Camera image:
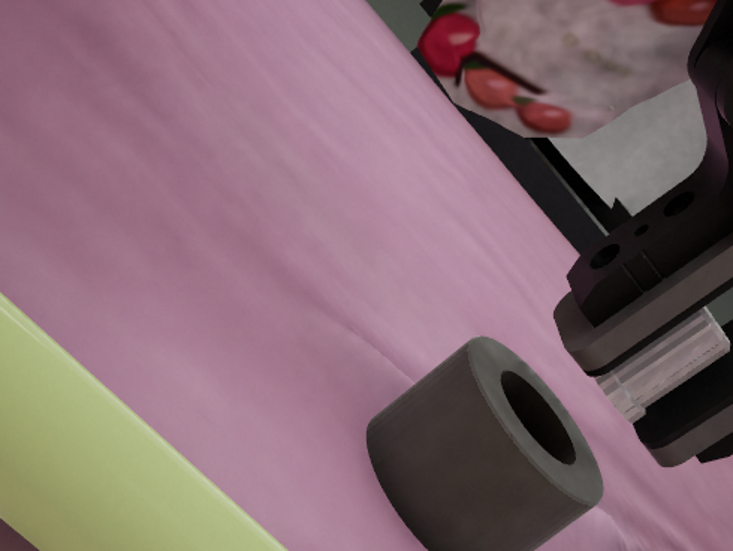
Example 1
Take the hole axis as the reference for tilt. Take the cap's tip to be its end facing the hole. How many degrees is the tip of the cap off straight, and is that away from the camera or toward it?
6°, toward the camera

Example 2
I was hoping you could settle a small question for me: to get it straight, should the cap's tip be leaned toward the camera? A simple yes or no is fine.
No

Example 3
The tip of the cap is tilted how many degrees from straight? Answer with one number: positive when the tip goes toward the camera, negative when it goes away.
+6°

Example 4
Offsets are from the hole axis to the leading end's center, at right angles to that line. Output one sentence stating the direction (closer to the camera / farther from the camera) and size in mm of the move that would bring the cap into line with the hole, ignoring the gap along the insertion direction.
Move it 3 mm closer to the camera.

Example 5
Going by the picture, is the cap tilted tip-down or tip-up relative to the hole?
tip-up

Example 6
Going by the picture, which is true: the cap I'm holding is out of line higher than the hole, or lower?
lower
